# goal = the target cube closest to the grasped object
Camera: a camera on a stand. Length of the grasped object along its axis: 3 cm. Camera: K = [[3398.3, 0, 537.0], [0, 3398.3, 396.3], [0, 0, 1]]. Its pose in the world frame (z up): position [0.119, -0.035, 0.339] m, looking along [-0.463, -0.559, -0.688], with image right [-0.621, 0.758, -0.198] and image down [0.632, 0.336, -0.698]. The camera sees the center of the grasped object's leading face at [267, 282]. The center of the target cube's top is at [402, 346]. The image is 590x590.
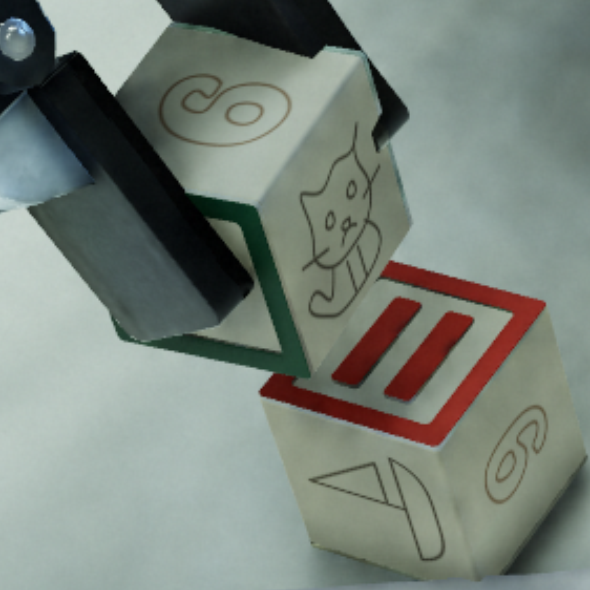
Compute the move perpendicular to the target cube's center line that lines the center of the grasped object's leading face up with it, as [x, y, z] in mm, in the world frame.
[-10.1, 10.5, 0.0]
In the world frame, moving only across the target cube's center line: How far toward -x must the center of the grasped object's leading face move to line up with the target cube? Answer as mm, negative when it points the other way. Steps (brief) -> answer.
Move to the right ≈ 14.3 mm, along [-0.81, 0.58, 0.00]
Move away from the viewer ≈ -2.6 mm, along [-0.58, -0.81, 0.00]
x: 14.3 × -0.81 + -2.6 × -0.58 = -10.1 mm
Answer: +10.1
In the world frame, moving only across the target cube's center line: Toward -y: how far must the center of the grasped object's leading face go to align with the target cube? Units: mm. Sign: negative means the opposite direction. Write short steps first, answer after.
Move to the right ≈ 14.3 mm, along [-0.81, 0.58, 0.00]
Move away from the viewer ≈ -2.6 mm, along [-0.58, -0.81, 0.00]
y: 14.3 × 0.58 + -2.6 × -0.81 = 10.4 mm
Answer: -10.4
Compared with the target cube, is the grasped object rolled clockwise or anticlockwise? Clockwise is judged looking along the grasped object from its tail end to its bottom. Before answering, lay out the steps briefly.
Across its bottom, its midline runs from [172, 264] to [364, 301]
Matched to the target cube, that would run from [178, 257] to [359, 309]
So it's rolled about 6° anticlockwise
Answer: anticlockwise
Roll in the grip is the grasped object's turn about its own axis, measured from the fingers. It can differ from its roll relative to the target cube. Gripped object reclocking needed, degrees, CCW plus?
-9°
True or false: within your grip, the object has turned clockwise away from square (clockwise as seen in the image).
False
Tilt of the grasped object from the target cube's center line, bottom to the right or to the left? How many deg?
left, 1°
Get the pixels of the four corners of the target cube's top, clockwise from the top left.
[368, 251], [549, 299], [437, 447], [253, 393]
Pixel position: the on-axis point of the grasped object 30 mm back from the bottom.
[211, 110]
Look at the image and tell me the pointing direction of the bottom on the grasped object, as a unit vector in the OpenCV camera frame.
[0.18, 0.70, 0.69]
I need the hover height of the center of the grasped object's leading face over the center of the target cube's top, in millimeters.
15.9 mm
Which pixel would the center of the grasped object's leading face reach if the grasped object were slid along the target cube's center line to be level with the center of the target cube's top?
[297, 367]
